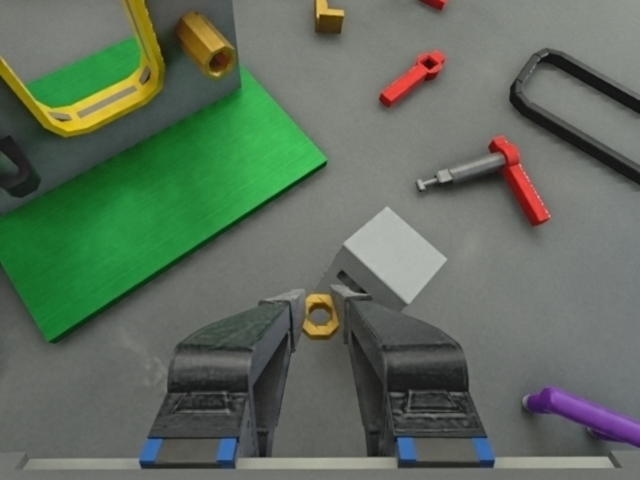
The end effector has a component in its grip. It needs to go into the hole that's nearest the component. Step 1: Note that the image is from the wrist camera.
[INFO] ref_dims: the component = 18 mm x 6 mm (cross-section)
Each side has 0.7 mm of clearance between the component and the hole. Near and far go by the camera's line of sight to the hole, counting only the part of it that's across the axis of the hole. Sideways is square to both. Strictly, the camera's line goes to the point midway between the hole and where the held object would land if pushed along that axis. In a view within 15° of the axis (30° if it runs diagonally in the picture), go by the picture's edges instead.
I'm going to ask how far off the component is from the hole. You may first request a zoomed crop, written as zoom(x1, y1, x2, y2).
zoom(270, 230, 400, 360)
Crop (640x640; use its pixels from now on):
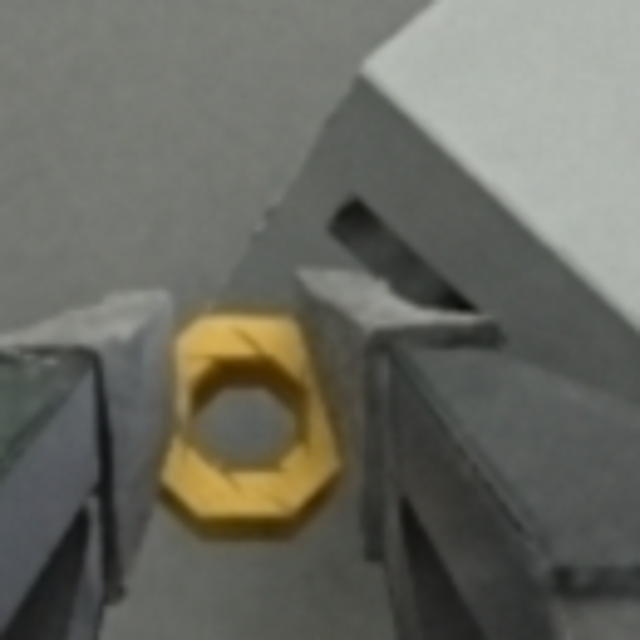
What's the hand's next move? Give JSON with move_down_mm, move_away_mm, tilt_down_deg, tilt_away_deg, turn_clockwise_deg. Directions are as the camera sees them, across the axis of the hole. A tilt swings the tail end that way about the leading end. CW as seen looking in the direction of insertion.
{"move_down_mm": 1.1, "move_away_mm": 3.2, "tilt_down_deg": 0, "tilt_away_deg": -13, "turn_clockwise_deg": 12}
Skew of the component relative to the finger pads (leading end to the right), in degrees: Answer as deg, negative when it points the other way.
+44
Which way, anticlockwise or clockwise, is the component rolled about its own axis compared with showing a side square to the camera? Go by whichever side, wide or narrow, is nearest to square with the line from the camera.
anticlockwise
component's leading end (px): (318, 356)
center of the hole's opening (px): (413, 282)
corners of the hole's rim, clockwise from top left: (350, 188), (508, 338), (475, 374), (323, 228)
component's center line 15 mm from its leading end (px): (194, 475)
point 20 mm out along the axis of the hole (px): (276, 414)
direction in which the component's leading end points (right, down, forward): [0.70, -0.60, 0.39]
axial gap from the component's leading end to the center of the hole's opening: 15.0 mm
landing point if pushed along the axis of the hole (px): (419, 259)
